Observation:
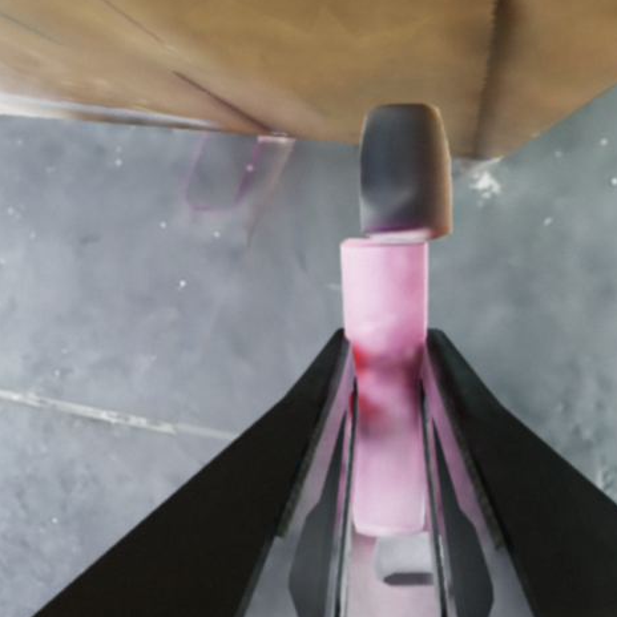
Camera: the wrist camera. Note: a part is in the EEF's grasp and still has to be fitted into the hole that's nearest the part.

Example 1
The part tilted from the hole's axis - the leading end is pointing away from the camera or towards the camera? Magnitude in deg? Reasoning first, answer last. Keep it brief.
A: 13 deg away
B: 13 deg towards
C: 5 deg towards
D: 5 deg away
Leading end at (388, 519)
50 mm back along its center line: (385, 373)
If it were straight, that would be at (372, 409)
The difference has a component of 38.3 px away from the camera
At about 3.37 px/mm, that's 38.3 / 3.37 = 11.4 mm
Its back end leans asin(11.4 / 50) = 13° that way, so its leading end points towards the camera
Final answer: B

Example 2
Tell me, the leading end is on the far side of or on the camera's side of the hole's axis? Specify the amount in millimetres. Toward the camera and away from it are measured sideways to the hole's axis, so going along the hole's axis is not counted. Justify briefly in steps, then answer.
Leading end at (388, 519), hole at (410, 557)
Gap along the axis ≈ 5.4 mm
Pushed straight in, it lands at (390, 528)
Its miss has a component of 31.3 px away from the camera
Scale that way ≈ 3.98 px/mm
Offset = 31.3 / 3.98 = 7.9 mm
Final answer: Far side, 7.9 mm

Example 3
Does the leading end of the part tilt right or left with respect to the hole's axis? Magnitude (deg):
Left, 5 deg
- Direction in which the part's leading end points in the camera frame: [0.04, 0.96, 0.29]
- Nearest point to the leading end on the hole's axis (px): (409, 548)
